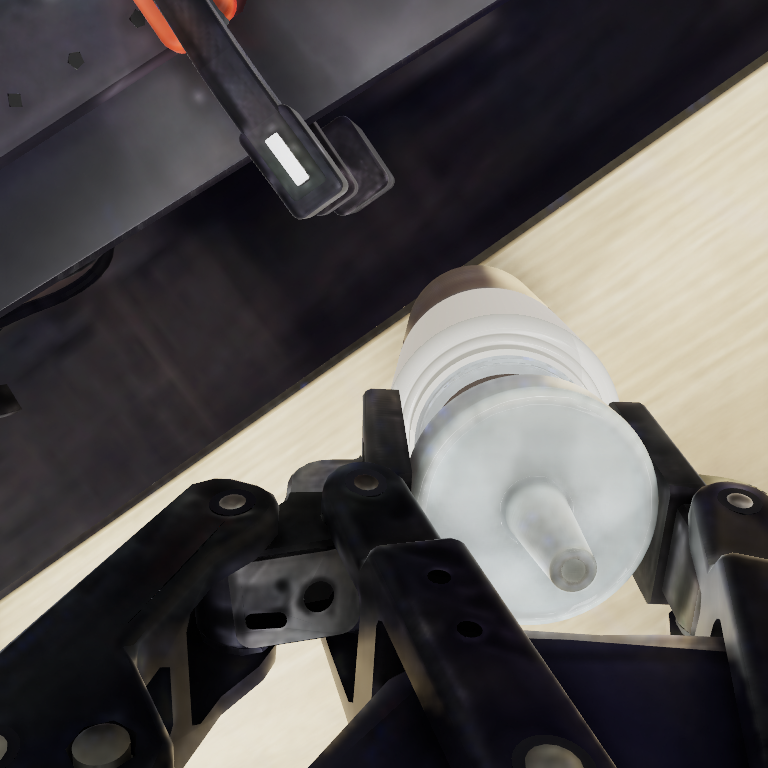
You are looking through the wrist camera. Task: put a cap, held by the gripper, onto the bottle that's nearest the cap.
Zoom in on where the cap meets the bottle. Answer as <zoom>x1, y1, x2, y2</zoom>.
<zoom>310, 260, 720, 670</zoom>
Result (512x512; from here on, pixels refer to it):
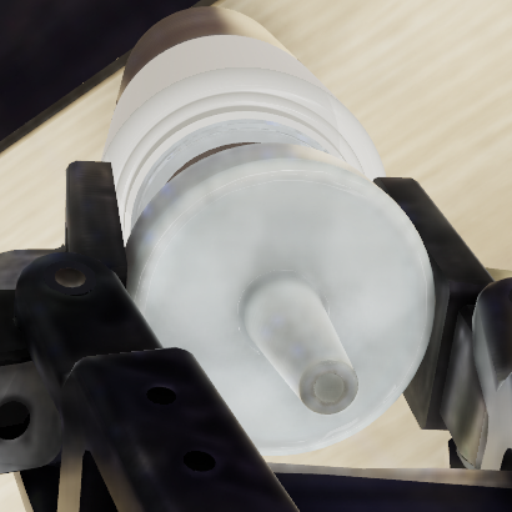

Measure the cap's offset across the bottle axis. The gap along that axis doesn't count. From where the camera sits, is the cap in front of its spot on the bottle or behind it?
behind

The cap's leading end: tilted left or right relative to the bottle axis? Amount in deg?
left, 6 degrees

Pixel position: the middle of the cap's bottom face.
x=265, y=287

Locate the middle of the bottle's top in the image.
x=247, y=239

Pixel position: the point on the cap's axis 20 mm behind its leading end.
x=300, y=340

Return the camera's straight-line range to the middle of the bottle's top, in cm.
16.7 cm

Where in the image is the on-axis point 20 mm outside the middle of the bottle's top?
x=258, y=282

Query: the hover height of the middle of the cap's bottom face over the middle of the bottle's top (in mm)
18.2 mm

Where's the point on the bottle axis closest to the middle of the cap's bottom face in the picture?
x=257, y=278

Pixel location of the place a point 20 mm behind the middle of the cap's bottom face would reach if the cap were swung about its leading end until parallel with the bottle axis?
x=281, y=343

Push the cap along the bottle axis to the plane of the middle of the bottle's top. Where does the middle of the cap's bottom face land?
x=254, y=247
